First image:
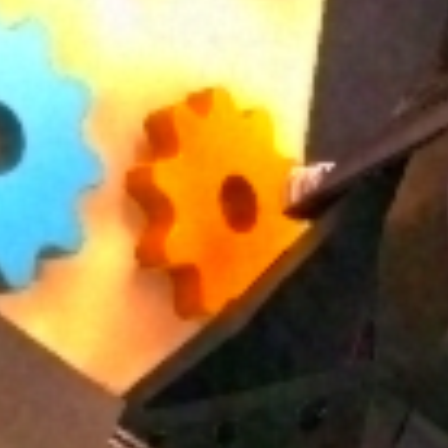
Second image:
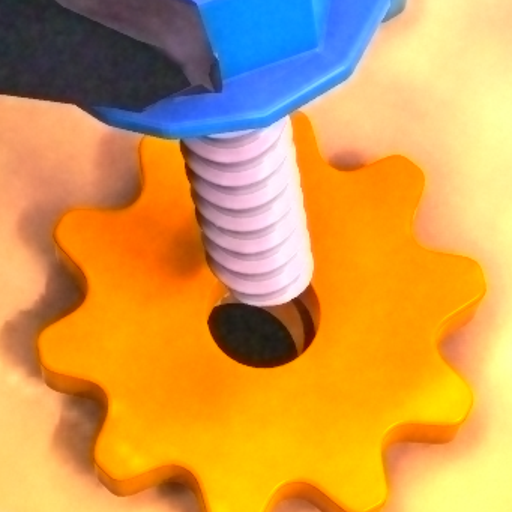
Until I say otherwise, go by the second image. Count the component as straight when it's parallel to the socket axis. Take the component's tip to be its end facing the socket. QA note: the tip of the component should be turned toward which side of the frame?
Left
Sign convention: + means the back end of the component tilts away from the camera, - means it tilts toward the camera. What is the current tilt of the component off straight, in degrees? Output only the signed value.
+15
